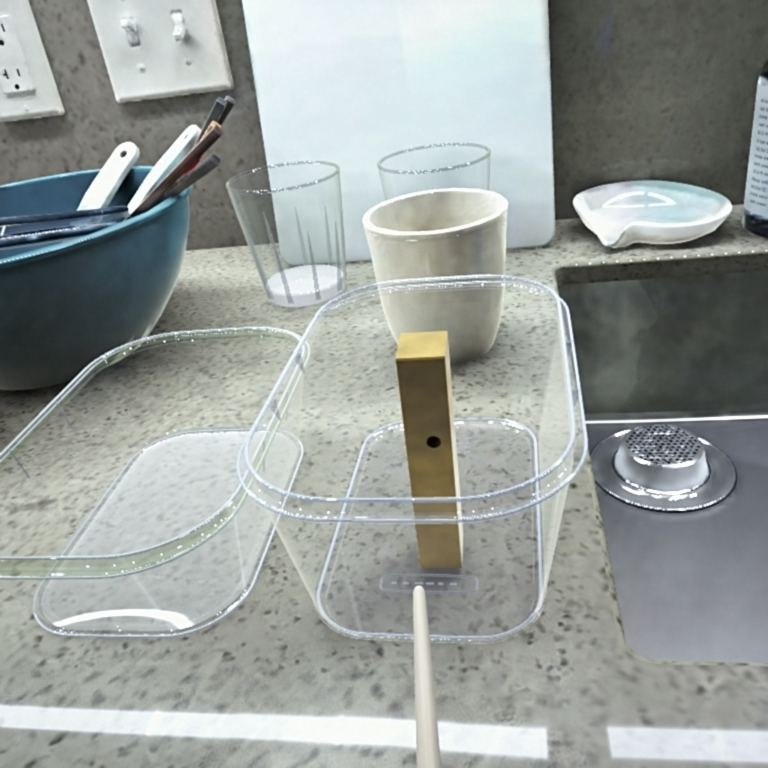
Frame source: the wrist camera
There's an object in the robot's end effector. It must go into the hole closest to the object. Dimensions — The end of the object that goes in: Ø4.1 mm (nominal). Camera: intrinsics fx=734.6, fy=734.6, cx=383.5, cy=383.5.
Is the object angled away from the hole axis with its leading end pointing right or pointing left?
left
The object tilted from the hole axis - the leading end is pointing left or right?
left
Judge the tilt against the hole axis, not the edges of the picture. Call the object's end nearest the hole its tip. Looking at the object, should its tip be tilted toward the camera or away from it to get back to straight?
toward
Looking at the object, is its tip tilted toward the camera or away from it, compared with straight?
away
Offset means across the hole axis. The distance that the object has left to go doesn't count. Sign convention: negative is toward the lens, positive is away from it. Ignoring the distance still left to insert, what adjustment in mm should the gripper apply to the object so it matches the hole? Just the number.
0.8
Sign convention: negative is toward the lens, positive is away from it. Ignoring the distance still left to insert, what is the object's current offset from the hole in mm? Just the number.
-0.8
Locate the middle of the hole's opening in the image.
[433, 442]
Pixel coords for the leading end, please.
[418, 588]
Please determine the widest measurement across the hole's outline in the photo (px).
15
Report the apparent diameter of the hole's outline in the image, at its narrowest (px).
12
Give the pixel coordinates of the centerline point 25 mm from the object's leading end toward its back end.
[422, 651]
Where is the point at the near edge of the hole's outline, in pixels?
[434, 436]
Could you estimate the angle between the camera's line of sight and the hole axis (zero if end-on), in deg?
35
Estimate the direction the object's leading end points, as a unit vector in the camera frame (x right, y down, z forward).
[0.00, -0.43, 0.90]
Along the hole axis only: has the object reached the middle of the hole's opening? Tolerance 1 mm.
no
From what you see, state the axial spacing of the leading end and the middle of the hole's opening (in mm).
77.7
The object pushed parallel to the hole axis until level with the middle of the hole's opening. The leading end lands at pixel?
[433, 440]
